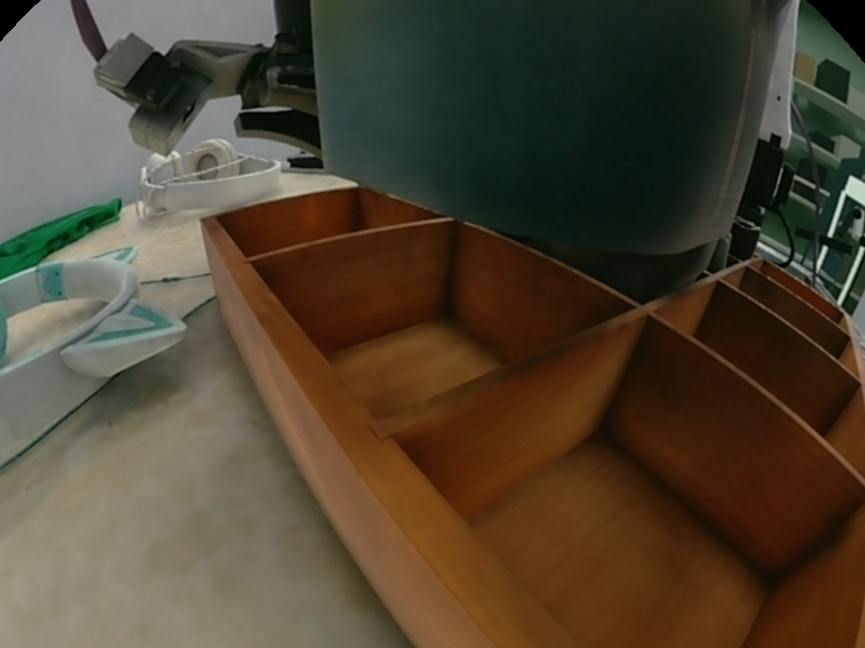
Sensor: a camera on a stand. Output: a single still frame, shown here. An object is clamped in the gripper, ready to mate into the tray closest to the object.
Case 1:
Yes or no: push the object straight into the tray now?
No. Tilt the object's back end 4 deg further from the camera, pivoting on its lower end. Shift the object 21 mm to the left and 9 mm further from the camera. Then push it straight in.
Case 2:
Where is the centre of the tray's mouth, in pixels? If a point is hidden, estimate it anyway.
(435, 273)
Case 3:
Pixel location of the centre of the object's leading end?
(538, 172)
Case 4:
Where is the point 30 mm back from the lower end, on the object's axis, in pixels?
(552, 39)
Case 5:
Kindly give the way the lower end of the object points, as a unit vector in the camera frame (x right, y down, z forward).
[-0.01, 0.68, 0.74]
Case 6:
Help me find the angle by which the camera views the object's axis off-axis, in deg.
79 deg
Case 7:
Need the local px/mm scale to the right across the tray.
3.7
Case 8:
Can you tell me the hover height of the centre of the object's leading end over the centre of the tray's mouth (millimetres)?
32 mm
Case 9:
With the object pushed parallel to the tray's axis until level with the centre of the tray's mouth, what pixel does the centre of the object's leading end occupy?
(516, 298)
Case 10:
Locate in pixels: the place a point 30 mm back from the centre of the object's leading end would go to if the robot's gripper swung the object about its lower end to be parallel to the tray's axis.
(554, 42)
